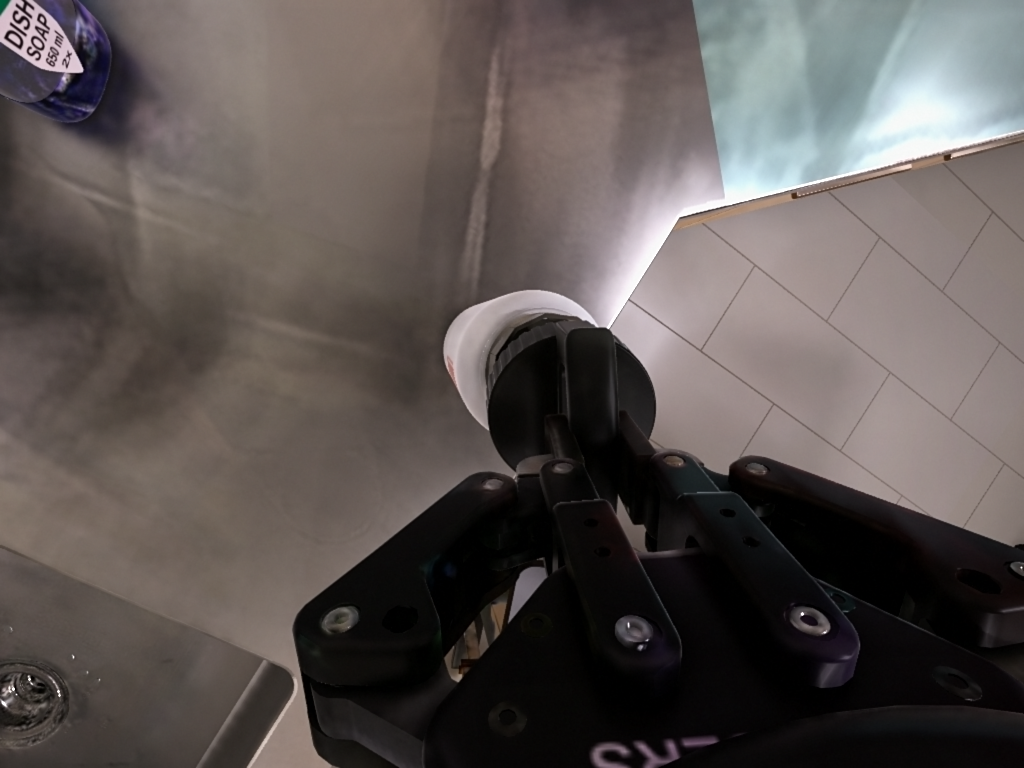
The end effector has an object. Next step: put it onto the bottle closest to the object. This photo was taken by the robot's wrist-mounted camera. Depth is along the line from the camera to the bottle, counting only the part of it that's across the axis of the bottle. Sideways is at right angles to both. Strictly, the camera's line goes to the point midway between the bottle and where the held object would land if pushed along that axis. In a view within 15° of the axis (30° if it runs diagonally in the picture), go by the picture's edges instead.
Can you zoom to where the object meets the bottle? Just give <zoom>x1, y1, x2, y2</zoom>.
<zoom>400, 210, 700, 510</zoom>
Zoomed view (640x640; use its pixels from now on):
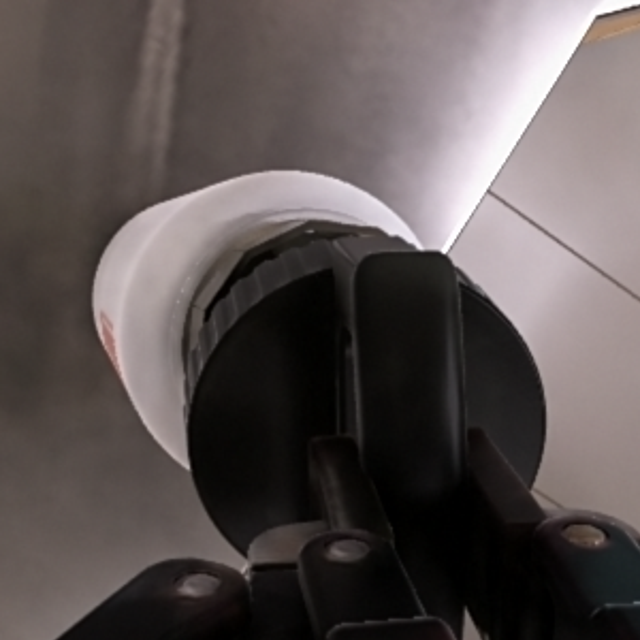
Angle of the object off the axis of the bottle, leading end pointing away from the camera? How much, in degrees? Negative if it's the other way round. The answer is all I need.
1
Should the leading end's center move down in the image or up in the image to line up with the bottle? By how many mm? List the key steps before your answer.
Leading end at [350, 400], bottle at [331, 357]
Gap along the axis ≈ 25.7 mm
Pushed straight on, it lands at [319, 383]
Its miss has a component of 29.3 px down in the image
Scale that way ≈ 4.35 px/mm
Offset = 29.3 / 4.35 = 6.7 mm
=> 6.7 mm up
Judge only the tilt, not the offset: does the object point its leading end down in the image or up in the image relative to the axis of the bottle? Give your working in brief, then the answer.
Leading end at [350, 400]
50 mm back along its center line: [398, 507]
If it were straight, that would be at [439, 447]
The difference has a component of 72.4 px down in the image
At about 6.24 px/mm, that's 72.4 / 6.24 = 11.6 mm
Its rear end leans asin(11.6 / 50) = 13° that way, so its leading end points up in the image
=> Up
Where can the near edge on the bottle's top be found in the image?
[210, 299]
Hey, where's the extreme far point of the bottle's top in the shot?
[445, 411]
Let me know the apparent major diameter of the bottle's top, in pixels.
268
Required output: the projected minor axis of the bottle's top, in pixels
255
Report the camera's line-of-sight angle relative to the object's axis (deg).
22
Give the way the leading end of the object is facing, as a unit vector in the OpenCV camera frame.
[-0.05, -0.32, 0.95]
